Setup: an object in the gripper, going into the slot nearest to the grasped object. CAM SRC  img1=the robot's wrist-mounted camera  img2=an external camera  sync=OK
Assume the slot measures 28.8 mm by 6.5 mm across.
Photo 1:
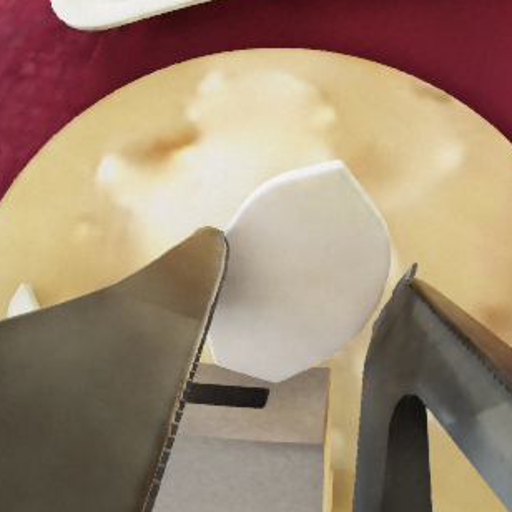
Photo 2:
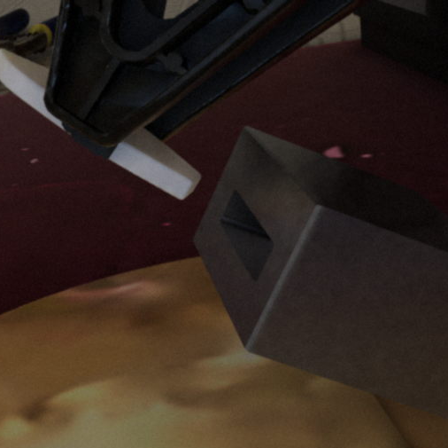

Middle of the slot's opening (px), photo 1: (192, 392)
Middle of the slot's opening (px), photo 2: (244, 232)
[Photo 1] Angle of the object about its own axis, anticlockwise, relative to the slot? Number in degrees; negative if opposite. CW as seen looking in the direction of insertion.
+1
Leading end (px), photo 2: (195, 190)
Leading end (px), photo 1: (244, 370)
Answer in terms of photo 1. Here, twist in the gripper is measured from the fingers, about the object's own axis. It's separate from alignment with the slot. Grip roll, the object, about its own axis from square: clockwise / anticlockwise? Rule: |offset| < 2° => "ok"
Clockwise
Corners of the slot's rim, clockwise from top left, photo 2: (234, 188), (274, 244), (255, 285), (218, 223)
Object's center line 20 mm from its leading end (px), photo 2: (98, 124)
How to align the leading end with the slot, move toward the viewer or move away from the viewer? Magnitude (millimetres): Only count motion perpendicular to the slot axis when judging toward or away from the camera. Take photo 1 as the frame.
4.7 mm away
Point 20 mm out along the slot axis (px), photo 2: (126, 190)
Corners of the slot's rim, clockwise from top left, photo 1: (128, 376), (270, 387), (265, 408), (116, 394)
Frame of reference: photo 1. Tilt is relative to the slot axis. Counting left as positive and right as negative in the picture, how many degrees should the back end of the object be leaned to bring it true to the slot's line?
22°
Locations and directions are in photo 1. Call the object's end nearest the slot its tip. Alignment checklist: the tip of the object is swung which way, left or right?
left
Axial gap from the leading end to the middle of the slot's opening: 7.1 mm
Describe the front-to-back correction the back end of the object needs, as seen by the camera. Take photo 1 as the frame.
Leaning away from the camera
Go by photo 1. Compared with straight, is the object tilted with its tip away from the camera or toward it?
It's tilted with its tip away from the camera.
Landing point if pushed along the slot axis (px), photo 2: (234, 204)
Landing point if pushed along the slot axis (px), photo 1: (247, 401)
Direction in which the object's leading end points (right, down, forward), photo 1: [-0.32, 0.85, 0.42]
